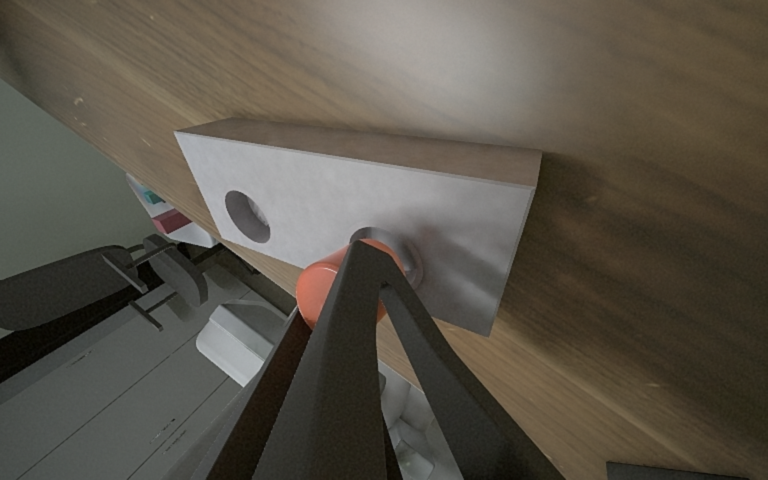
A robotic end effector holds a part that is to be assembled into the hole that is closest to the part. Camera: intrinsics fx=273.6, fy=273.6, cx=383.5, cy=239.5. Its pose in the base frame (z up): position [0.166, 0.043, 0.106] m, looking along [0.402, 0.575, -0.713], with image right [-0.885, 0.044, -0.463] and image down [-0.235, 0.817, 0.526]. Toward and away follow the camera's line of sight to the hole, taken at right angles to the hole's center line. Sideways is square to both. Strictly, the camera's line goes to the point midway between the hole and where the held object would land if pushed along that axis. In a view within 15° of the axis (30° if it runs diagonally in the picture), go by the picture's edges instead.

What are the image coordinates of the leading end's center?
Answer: (371, 274)
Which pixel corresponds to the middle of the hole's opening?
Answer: (381, 260)
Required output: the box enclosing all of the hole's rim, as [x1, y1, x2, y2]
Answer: [349, 226, 416, 289]
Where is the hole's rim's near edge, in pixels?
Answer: (398, 238)
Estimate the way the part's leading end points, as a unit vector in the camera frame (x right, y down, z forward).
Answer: [0.44, -0.26, 0.86]
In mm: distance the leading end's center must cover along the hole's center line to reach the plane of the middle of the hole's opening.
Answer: 10 mm
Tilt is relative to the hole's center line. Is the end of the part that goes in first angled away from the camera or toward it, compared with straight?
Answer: away
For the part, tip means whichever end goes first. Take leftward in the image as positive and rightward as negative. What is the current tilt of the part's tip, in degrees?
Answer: -8°
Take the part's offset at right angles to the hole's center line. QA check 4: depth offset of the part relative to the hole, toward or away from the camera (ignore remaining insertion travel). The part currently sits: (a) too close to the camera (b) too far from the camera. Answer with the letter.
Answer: a
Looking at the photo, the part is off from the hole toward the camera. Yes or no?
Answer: Yes
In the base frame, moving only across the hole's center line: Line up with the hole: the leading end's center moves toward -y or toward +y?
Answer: +y
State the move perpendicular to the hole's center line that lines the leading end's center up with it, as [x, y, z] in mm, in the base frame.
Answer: [1.4, 1.2, 0.0]
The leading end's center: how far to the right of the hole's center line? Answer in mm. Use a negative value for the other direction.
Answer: 1
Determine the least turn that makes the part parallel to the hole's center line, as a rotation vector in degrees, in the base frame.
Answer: [-17, 1, 0]
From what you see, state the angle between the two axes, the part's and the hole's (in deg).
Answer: 17
